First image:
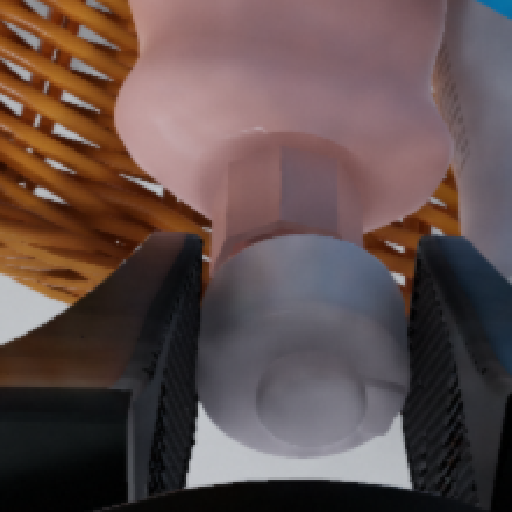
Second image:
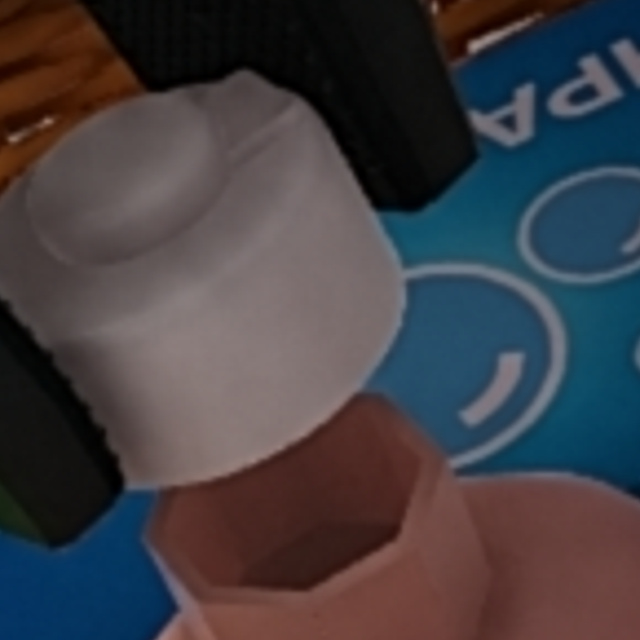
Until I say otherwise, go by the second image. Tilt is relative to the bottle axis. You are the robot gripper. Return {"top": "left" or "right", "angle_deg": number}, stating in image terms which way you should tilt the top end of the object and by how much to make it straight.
{"top": "right", "angle_deg": 6}
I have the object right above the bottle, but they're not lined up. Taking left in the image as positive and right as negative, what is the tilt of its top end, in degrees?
6°
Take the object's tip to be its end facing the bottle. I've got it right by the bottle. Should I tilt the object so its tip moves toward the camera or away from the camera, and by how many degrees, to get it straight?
Tip away from the camera, 8°
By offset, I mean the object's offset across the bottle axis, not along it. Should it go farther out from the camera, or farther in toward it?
Farther in toward the camera, 4.9 mm.
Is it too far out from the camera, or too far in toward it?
Too far out from the camera, 4.9 mm.
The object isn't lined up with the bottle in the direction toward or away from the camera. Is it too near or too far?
Too far
